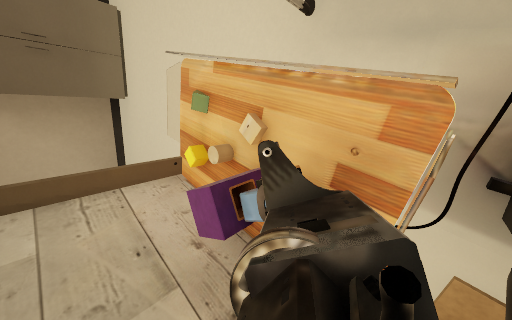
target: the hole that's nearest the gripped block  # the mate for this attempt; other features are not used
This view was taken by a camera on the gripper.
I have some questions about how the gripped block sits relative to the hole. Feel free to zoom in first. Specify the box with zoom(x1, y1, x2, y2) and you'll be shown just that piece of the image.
zoom(220, 150, 320, 250)
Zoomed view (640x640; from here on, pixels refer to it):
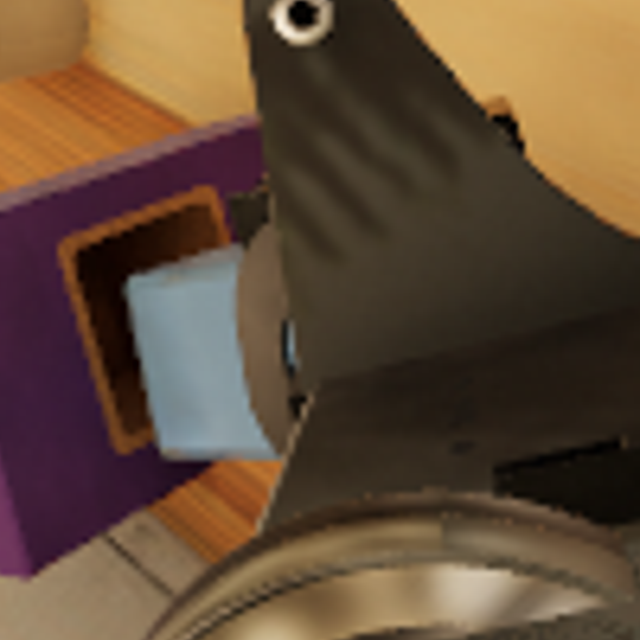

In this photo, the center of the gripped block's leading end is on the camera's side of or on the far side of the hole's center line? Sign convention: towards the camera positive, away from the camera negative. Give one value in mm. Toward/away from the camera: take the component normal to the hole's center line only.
-4.8

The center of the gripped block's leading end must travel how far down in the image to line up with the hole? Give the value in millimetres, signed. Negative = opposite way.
-5.5

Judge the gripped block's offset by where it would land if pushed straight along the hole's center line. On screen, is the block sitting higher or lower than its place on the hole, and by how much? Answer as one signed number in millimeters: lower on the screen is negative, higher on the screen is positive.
-5.5 mm

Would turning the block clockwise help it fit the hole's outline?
No.

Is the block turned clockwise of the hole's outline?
Yes.

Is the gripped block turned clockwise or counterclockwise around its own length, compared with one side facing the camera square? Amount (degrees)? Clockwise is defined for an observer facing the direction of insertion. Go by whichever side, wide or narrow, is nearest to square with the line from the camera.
11.7° counterclockwise

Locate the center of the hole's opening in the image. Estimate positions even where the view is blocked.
[168, 312]

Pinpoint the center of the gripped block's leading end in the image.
[197, 345]

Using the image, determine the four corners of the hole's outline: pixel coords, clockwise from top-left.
[69, 251], [208, 197], [257, 366], [124, 440]

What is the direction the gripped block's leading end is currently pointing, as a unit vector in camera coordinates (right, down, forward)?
[-0.72, 0.20, 0.66]

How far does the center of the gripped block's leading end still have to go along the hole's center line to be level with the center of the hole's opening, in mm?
1.1 mm

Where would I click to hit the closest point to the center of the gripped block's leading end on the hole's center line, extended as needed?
[172, 311]

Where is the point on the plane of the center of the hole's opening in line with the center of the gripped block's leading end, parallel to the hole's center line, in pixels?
[193, 345]

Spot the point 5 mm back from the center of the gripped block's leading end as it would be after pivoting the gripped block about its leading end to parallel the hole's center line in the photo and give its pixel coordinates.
[218, 344]
